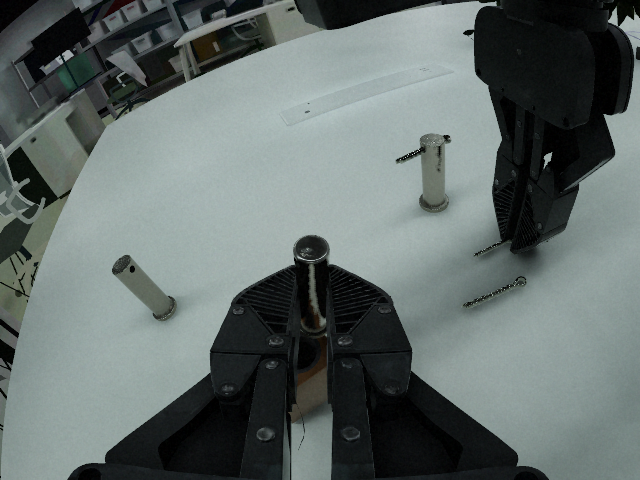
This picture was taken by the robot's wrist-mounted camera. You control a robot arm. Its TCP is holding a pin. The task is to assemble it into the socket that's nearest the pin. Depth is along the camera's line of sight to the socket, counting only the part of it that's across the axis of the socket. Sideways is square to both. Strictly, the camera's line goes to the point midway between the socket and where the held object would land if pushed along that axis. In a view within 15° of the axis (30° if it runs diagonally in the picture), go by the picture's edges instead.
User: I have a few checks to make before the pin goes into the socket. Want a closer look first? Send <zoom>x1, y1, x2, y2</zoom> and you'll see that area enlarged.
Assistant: <zoom>240, 240, 390, 390</zoom>
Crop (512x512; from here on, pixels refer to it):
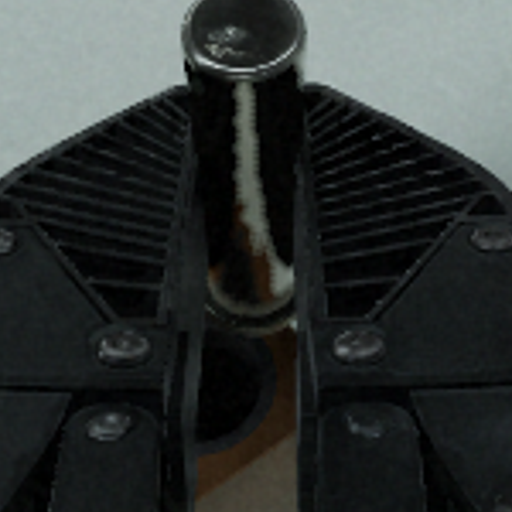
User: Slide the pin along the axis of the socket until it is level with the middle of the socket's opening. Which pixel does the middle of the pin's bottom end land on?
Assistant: (263, 304)
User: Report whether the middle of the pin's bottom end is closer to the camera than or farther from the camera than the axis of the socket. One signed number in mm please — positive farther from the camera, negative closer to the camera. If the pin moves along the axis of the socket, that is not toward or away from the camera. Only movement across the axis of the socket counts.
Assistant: 6.5
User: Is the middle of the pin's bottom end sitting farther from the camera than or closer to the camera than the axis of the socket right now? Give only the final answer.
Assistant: Farther
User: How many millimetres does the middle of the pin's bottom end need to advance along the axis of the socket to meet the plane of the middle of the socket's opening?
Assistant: 6.5 mm
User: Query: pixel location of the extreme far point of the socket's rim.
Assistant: (174, 339)
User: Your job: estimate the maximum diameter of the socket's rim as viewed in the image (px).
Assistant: 124 px
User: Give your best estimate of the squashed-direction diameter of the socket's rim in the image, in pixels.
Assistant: 108 px
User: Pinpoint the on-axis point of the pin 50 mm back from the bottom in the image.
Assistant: (246, 98)
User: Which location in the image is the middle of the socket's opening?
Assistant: (201, 384)
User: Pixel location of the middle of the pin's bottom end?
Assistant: (253, 285)
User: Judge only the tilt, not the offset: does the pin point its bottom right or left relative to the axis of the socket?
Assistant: Left
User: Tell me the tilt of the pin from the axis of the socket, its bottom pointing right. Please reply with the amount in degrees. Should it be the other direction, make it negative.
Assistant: -10
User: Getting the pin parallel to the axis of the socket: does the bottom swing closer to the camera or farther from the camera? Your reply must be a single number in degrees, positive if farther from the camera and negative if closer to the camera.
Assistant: -9
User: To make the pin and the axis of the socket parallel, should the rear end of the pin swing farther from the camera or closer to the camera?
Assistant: Farther
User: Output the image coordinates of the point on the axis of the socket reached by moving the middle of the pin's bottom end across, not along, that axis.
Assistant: (188, 367)
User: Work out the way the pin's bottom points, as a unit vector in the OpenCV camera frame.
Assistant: [0.00, 0.65, 0.76]
